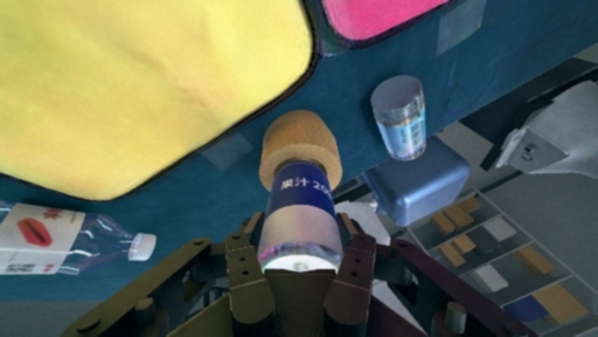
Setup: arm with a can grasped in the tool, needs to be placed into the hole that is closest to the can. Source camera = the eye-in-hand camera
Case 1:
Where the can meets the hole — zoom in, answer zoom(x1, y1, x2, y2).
zoom(210, 100, 400, 290)
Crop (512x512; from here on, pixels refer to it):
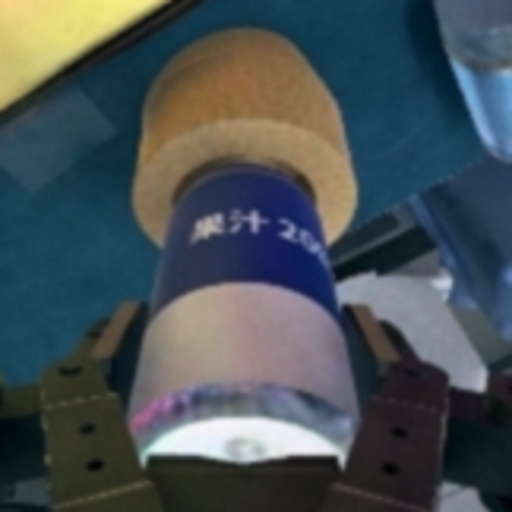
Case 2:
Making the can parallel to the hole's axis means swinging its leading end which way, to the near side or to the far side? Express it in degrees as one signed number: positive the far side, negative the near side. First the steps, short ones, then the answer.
Leading end at [245, 218]
50 mm back along its center line: [244, 315]
If it were straight, that would be at [246, 337]
The difference has a component of 18.5 px to the near side
At about 1.69 px/mm, that's 18.5 / 1.69 = 10.9 mm
Its back end leans asin(10.9 / 50) = 13° that way, so its leading end points to the far side
Answer: -13
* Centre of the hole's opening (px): [244, 207]
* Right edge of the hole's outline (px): [316, 206]
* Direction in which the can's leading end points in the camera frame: [0.01, -0.53, 0.85]
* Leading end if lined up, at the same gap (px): [244, 223]
